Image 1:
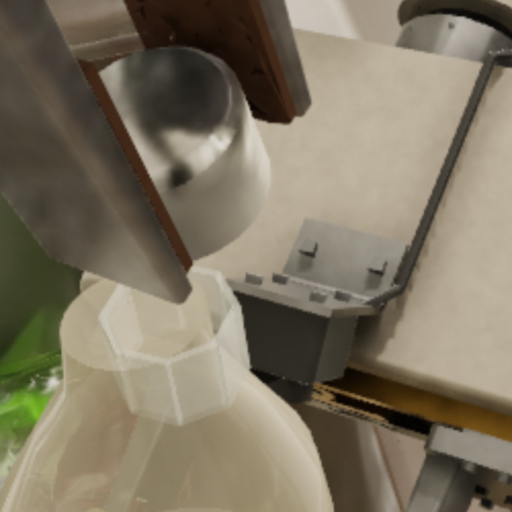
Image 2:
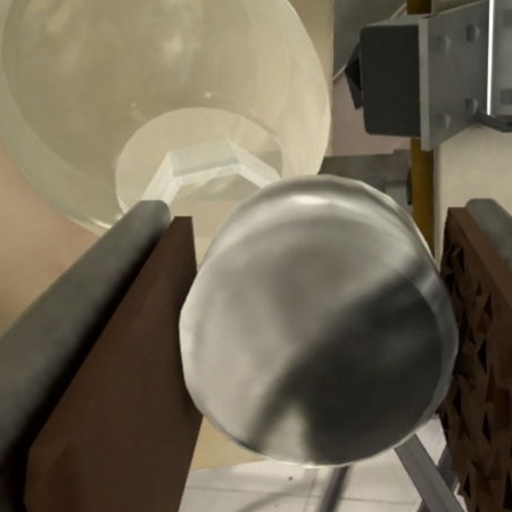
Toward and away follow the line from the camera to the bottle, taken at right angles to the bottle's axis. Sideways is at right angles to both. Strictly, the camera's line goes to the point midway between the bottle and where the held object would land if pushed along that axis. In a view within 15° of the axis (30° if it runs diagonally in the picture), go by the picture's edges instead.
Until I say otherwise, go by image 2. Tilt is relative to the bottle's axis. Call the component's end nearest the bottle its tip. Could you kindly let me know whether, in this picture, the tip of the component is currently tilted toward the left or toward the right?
The tip is tilted toward the right.
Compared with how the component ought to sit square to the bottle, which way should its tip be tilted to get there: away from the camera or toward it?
Toward it
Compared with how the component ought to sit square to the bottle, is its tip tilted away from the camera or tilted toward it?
Away from the camera
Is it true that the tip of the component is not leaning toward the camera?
Yes
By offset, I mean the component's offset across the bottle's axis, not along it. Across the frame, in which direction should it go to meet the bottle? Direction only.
left
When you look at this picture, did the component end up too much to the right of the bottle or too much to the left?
right
